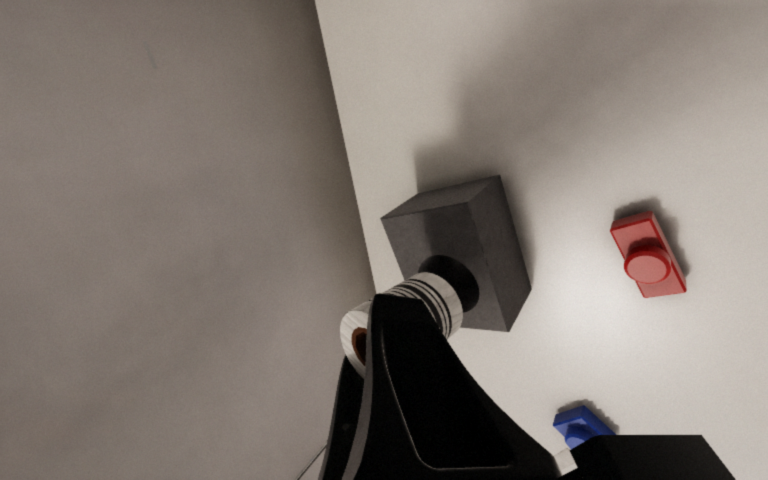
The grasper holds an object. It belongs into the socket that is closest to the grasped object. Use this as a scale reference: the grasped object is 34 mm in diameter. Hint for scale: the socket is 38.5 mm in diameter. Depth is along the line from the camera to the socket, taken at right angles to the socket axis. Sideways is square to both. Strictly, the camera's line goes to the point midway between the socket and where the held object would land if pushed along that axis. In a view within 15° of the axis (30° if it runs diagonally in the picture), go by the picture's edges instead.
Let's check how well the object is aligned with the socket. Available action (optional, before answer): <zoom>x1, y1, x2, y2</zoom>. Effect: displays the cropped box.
<zoom>360, 180, 540, 360</zoom>
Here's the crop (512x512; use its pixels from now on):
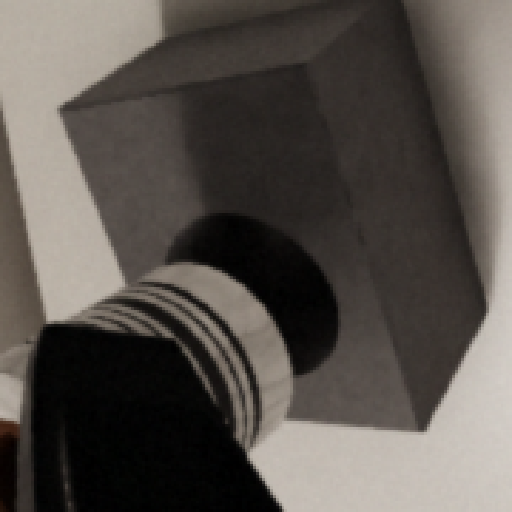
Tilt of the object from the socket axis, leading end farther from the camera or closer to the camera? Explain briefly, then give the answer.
If it were straight, the object would be seen about 48° from end-on
It's seen about 44° from end-on
Its back end leans 48 - 44 = 4° closer to the camera, so its leading end points farther from the camera
=> Farther
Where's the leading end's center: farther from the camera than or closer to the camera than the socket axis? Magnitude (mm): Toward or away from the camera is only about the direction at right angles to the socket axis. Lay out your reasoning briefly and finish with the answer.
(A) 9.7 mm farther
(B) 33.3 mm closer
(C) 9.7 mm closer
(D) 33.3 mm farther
Leading end at (206, 354), socket at (247, 298)
Gap along the axis ≈ 27.7 mm
Pushed straight in, it lands at (275, 274)
Its miss has a component of 36.0 px closer to the camera
Scale that way ≈ 3.7 px/mm
Offset = 36.0 / 3.7 = 9.7 mm
=> C
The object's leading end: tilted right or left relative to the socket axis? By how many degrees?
Right, 10°
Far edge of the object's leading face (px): (161, 404)
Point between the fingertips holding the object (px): (51, 421)
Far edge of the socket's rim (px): (205, 347)
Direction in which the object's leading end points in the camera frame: [0.67, -0.26, 0.70]
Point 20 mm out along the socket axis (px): (199, 353)
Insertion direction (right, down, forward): [0.58, -0.43, 0.69]
